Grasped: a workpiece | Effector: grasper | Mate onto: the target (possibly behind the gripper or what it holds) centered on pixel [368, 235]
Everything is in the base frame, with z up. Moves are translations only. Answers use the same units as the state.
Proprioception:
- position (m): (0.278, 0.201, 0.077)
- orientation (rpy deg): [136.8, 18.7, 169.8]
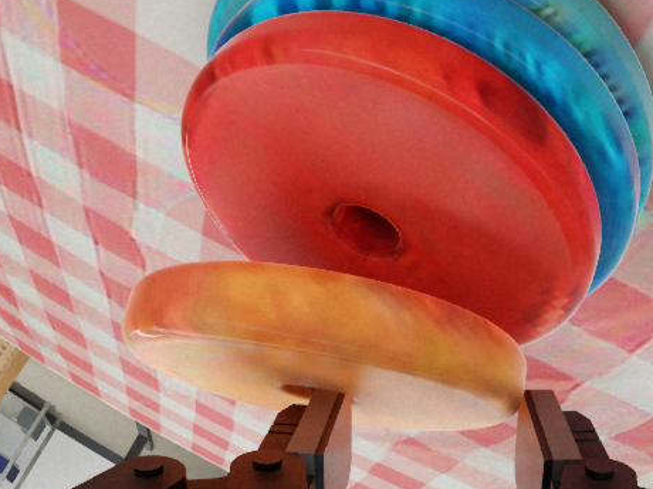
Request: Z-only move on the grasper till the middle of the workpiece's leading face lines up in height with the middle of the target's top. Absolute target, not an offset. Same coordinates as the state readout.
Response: (0.278, 0.201, 0.059)
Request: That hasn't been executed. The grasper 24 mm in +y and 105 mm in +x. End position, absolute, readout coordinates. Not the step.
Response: (0.383, 0.225, 0.077)
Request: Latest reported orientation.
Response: [136.8, 18.7, 169.8]
